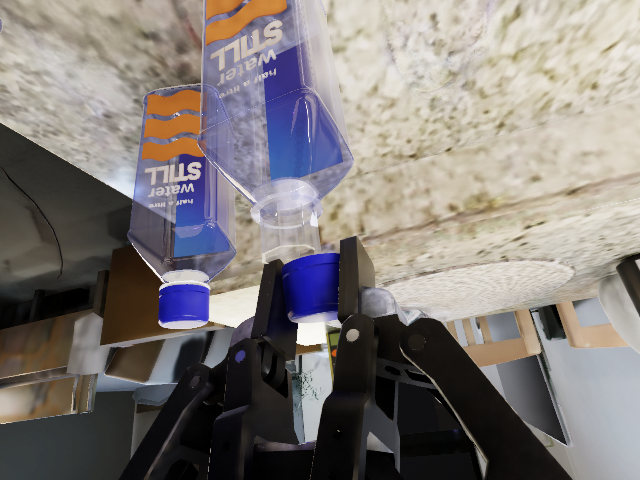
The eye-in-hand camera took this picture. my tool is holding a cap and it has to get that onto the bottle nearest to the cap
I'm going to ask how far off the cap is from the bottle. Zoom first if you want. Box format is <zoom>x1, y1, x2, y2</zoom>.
<zoom>250, 180, 420, 350</zoom>
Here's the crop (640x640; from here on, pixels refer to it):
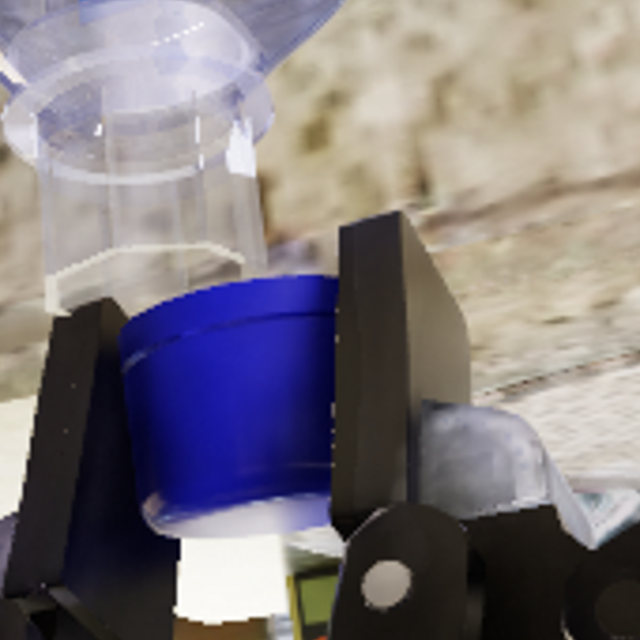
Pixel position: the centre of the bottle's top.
x=155, y=288
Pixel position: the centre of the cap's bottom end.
x=254, y=322
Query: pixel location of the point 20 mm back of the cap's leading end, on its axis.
x=280, y=495
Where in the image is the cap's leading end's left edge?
x=118, y=341
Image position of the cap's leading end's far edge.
x=254, y=359
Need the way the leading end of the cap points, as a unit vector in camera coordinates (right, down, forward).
[-0.14, -0.92, 0.35]
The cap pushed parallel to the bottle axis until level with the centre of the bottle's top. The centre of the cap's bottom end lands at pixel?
x=251, y=295
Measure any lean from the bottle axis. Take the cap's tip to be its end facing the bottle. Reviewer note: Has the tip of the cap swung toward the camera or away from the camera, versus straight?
The tip has swung 3° toward the camera.
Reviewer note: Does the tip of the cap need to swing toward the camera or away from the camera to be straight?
The tip needs to swing 3° away from the camera.
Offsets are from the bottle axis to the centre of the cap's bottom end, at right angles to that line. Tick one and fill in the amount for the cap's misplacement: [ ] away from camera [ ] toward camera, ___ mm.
Away from camera, 5 mm
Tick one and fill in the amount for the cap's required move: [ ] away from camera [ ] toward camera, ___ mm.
Toward camera, 5 mm
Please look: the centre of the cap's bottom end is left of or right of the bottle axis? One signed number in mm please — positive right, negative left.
11
